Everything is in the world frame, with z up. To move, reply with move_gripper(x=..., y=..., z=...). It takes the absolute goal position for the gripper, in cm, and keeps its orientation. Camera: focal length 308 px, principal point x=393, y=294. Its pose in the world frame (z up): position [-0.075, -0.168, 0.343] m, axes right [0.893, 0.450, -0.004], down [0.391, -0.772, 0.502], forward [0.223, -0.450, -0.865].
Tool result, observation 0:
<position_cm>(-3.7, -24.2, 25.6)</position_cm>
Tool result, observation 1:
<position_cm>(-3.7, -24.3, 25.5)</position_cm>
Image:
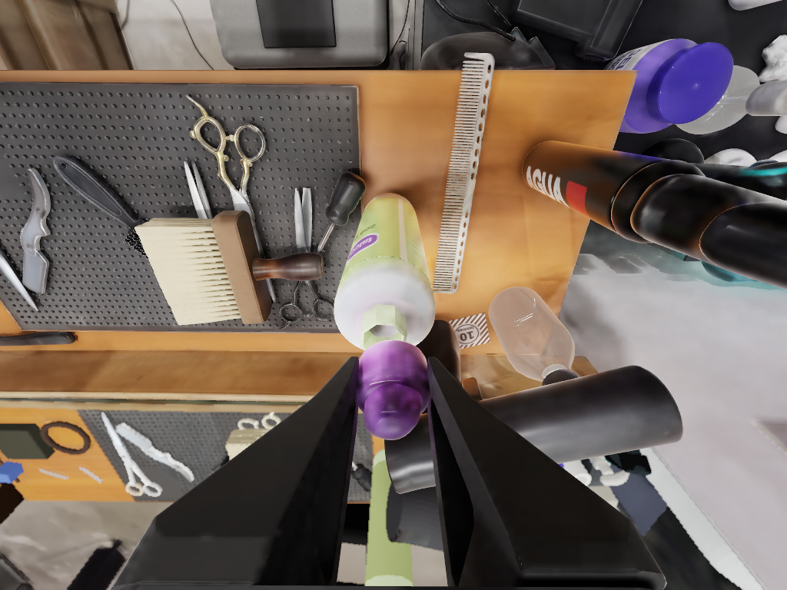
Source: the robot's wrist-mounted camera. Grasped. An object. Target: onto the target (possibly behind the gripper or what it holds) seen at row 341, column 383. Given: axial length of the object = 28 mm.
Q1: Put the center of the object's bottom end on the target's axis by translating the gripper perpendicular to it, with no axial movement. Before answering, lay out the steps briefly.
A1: Now at (-3.7, -24.3, 25.5)
Move by (-0.3, -0.4, 0.0)
x: -3.7 - 0.3 = -4.0
y: -24.3 - 0.4 = -24.7
z: 25.5 + 0.0 = 25.5
Answer: move_gripper(x=-4.0, y=-24.7, z=25.5)
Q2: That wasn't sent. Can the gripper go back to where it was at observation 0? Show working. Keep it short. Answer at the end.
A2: Now at (-3.7, -24.3, 25.5)
Move by (0.0, 0.1, 0.1)
x: -3.7 + 0.0 = -3.7
y: -24.3 + 0.1 = -24.2
z: 25.5 + 0.1 = 25.6
Answer: move_gripper(x=-3.7, y=-24.2, z=25.6)
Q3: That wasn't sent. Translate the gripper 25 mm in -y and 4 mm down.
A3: move_gripper(x=-3.7, y=-26.8, z=25.1)
